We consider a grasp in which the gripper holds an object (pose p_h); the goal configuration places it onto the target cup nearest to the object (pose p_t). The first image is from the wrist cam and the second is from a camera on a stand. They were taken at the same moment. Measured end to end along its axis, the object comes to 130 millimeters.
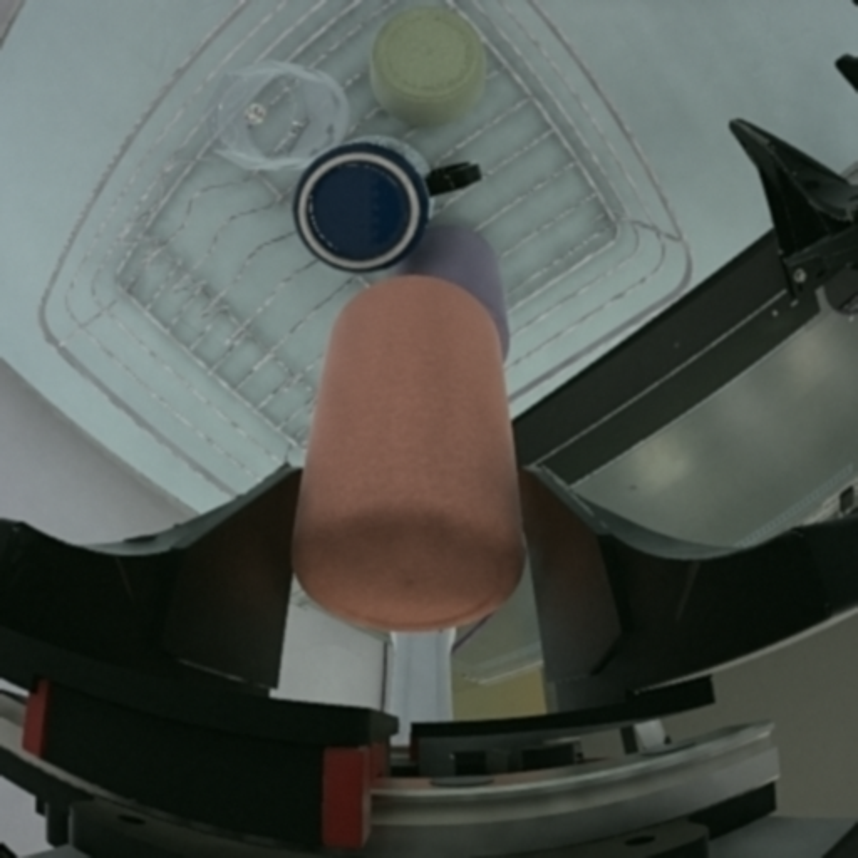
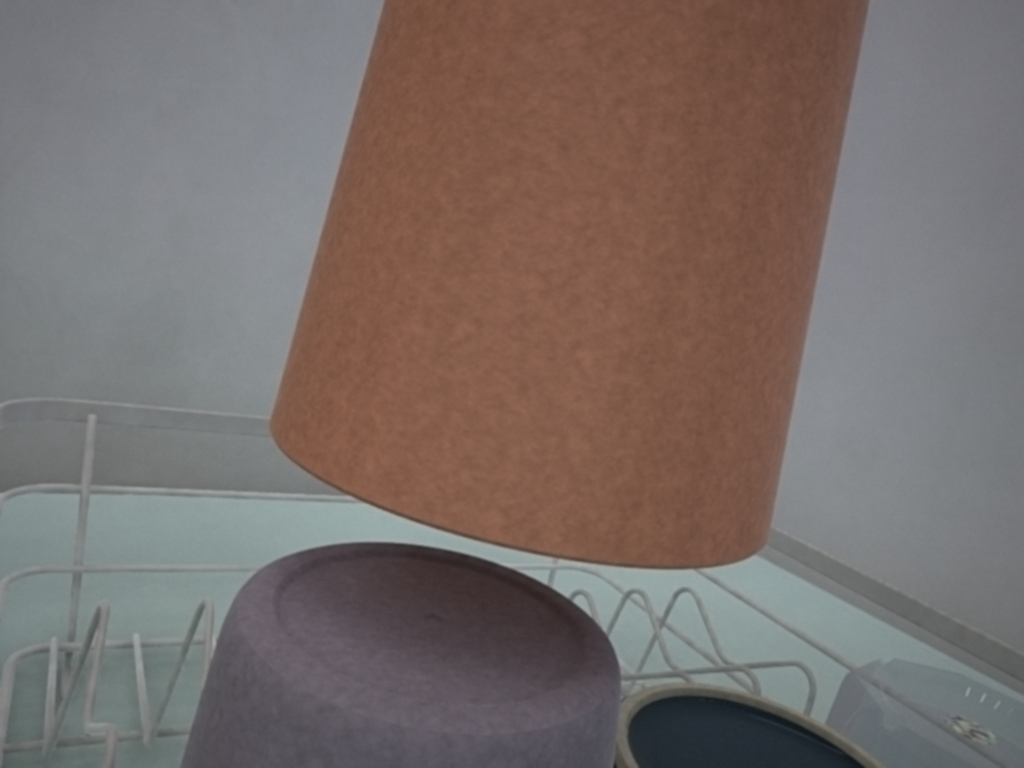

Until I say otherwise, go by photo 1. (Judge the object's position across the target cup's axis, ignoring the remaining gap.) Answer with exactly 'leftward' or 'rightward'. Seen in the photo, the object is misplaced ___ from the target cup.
leftward
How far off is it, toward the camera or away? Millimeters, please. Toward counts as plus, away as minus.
+6.1 mm
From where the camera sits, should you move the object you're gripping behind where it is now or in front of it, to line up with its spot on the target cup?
Behind
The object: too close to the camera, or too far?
Too close
